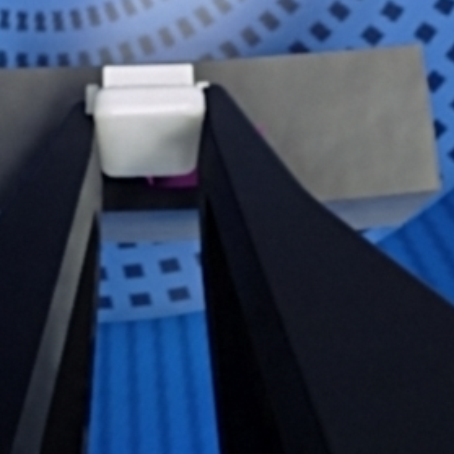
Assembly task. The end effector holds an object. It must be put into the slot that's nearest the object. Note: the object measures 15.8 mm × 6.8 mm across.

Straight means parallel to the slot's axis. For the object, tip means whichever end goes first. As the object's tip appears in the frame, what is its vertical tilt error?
Tip tilted down
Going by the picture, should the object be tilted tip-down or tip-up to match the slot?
tip-up
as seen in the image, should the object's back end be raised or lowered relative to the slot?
it should be lowered.
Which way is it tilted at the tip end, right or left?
left
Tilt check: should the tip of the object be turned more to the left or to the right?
right
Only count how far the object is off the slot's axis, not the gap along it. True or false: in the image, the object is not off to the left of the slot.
False
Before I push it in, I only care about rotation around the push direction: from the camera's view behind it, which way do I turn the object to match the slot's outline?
Clockwise
